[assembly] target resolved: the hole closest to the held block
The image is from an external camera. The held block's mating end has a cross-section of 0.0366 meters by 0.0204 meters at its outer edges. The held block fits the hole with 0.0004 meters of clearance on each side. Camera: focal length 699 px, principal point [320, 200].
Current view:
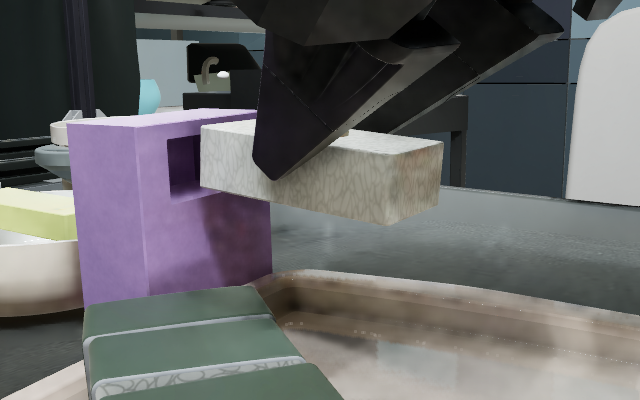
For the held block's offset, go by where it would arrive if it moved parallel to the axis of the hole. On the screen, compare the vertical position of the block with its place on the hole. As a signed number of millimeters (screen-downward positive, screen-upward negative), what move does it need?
+5 mm

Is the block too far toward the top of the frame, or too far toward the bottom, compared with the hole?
Too far toward the top

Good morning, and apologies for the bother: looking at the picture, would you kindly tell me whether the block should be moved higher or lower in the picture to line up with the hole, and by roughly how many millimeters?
Lower, by 5 mm

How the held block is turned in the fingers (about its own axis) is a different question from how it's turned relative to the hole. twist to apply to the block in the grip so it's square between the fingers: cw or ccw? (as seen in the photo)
ccw

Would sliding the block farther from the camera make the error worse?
Yes

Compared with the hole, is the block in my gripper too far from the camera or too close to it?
It's too far from the camera.

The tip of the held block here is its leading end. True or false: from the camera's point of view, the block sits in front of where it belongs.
False

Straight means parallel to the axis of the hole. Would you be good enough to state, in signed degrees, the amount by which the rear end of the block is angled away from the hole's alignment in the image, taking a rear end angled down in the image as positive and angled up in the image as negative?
+4°

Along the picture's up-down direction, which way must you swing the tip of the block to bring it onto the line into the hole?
Downward

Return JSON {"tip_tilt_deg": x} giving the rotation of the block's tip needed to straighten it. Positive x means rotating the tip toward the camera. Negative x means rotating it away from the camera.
{"tip_tilt_deg": -2}

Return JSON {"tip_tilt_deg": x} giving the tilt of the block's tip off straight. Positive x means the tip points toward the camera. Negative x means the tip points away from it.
{"tip_tilt_deg": 2}
